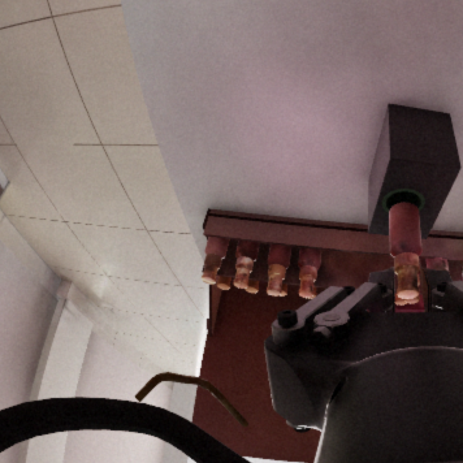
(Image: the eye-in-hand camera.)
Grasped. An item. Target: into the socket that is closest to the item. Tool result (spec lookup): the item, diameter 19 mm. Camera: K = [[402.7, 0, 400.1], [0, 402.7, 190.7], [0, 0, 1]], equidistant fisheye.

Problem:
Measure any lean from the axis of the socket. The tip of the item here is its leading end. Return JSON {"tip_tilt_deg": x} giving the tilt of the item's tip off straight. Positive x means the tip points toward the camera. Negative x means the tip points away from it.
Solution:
{"tip_tilt_deg": 3}
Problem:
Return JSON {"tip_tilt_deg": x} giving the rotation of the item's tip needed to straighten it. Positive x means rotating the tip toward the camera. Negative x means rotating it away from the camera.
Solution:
{"tip_tilt_deg": -3}
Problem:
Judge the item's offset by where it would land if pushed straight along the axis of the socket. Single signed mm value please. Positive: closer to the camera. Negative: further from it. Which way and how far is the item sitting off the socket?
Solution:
-2
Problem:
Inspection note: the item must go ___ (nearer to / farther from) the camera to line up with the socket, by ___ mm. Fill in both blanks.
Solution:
Nearer to, 2 mm
